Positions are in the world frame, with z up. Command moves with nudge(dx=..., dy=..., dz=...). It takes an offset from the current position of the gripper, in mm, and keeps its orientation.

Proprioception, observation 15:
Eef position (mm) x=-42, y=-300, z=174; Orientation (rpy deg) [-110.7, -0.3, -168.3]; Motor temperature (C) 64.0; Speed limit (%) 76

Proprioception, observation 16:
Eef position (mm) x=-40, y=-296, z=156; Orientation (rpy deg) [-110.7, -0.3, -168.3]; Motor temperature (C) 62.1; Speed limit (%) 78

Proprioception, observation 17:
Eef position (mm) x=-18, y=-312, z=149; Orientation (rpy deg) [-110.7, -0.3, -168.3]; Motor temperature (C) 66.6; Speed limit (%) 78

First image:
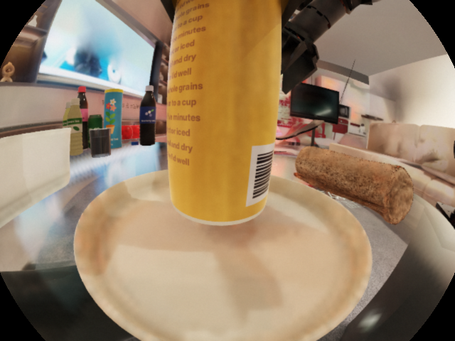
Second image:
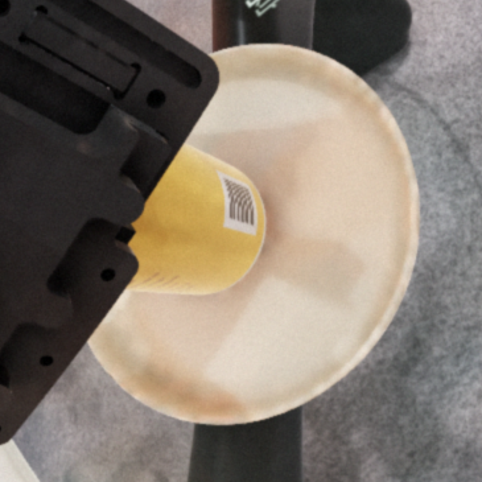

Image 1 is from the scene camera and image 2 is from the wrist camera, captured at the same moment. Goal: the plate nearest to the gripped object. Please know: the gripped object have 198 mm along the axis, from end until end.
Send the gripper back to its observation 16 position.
nudge(dx=-22, dy=16, dz=7)
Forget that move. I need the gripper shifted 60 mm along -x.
nudge(dx=-60, dy=0, dz=0)
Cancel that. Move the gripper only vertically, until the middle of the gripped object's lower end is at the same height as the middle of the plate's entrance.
nudge(dx=0, dy=0, dz=-4)
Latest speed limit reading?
78%
